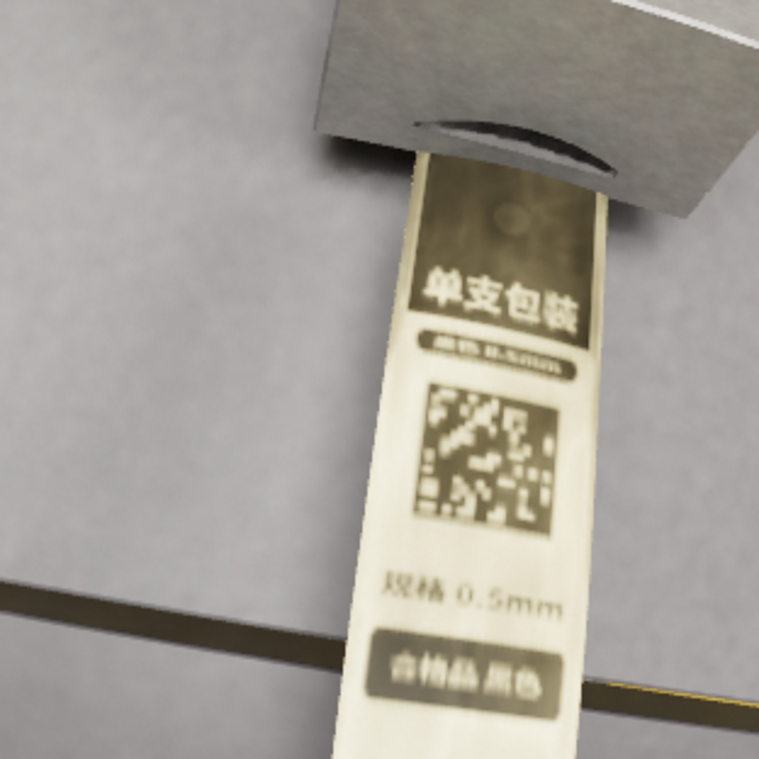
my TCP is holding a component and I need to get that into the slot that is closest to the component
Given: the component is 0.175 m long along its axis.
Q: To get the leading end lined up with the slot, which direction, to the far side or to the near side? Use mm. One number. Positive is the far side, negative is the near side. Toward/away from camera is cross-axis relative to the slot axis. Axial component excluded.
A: 6.3

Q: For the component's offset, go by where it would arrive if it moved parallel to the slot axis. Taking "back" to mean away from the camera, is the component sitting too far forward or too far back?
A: too far forward

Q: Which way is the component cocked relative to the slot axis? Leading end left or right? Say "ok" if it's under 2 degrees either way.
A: ok
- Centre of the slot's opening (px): (520, 140)
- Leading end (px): (515, 170)
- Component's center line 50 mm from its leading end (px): (482, 523)
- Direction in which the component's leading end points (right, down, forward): [0.10, -0.96, 0.27]
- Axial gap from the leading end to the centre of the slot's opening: 10.7 mm
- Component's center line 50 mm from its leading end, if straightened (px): (477, 526)
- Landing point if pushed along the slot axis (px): (521, 111)
